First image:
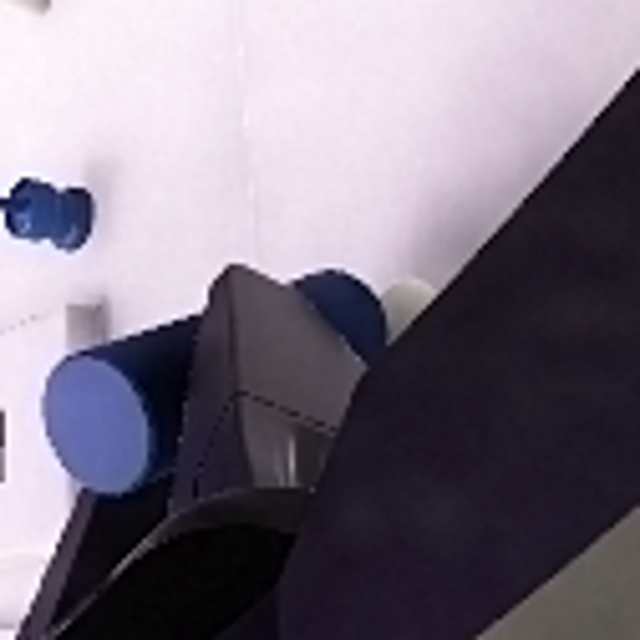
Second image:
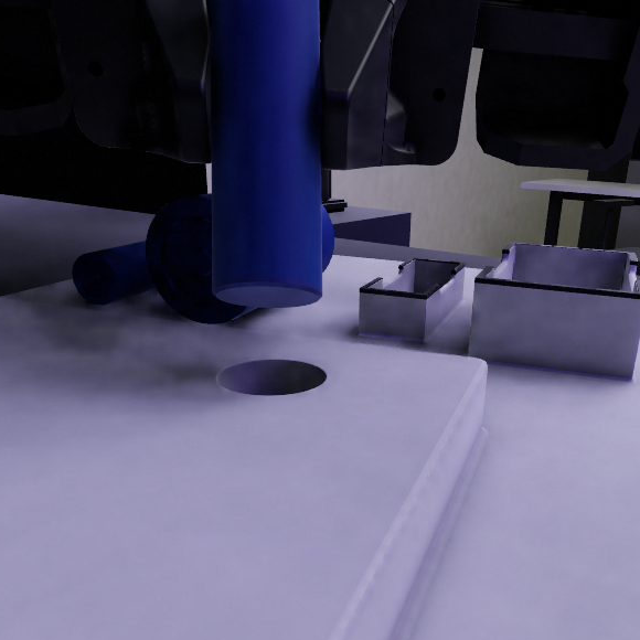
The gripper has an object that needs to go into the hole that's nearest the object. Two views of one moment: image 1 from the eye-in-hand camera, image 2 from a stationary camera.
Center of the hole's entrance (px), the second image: (272, 375)

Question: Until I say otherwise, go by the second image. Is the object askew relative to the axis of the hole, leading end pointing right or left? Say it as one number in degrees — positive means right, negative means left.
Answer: -1
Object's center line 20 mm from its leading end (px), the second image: (267, 165)
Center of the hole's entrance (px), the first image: (403, 338)
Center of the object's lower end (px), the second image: (268, 297)
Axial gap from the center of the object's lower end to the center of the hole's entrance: 12.4 mm
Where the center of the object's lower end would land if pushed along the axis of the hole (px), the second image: (271, 376)
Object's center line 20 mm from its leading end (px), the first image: (252, 362)

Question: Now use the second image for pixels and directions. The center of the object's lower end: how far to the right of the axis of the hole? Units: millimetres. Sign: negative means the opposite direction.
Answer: -0.1
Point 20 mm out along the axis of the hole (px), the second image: (267, 245)
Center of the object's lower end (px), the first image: (338, 326)
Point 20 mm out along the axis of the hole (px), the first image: (295, 322)
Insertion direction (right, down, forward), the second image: [-0.05, 0.92, 0.40]

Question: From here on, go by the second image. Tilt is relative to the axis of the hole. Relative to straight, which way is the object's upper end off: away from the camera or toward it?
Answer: Its upper end is off away from the camera.

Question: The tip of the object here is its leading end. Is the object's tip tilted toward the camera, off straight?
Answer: Yes.
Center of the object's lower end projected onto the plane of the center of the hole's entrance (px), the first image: (403, 336)
